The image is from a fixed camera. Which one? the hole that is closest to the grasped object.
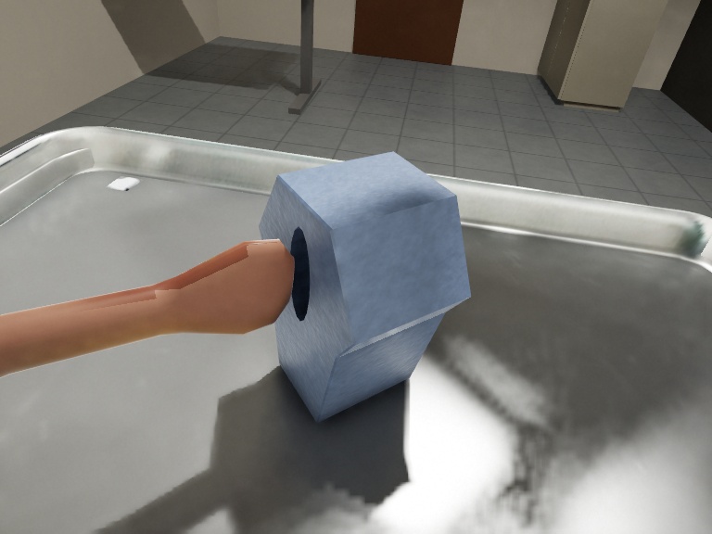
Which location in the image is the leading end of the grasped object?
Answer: (290,280)
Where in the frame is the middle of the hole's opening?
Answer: (299,277)
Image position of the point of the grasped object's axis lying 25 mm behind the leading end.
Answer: (205,299)
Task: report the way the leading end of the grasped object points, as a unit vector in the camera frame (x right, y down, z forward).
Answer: [0.83, -0.19, 0.52]
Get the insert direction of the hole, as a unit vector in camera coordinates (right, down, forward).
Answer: [0.84, -0.27, 0.47]
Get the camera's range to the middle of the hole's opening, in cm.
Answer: 14.1 cm
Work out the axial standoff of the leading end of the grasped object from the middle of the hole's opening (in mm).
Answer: 3.0
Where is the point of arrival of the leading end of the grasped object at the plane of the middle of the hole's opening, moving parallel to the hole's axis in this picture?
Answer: (300,277)
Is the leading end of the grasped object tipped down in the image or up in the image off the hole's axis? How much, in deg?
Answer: 5 degrees down
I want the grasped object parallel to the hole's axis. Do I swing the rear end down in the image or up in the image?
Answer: down
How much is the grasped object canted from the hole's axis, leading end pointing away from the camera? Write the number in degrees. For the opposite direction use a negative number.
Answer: 3
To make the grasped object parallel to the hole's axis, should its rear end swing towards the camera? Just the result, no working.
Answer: no
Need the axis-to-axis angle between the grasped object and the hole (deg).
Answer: 6
